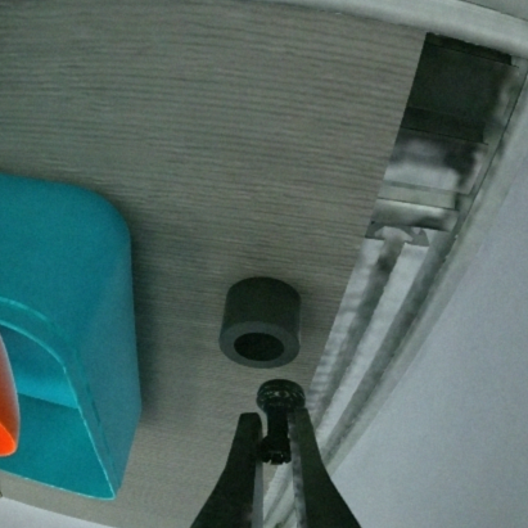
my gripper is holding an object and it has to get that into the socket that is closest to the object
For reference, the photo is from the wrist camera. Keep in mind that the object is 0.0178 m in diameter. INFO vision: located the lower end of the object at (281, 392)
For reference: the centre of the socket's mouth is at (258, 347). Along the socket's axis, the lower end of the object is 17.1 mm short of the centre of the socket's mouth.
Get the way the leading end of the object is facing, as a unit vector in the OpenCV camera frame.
[0.11, -0.61, 0.79]
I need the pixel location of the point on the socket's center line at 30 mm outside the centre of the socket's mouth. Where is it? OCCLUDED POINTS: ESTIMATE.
(251, 418)
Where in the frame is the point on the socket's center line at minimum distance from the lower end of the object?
(254, 386)
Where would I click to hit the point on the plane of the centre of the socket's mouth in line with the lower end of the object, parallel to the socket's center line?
(284, 353)
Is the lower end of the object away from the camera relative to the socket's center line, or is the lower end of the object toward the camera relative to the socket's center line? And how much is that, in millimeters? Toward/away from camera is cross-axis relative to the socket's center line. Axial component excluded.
Away, 2.6 mm
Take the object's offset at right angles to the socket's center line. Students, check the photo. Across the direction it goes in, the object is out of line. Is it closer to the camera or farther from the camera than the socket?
Farther
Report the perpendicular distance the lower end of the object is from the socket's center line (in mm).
10.1 mm
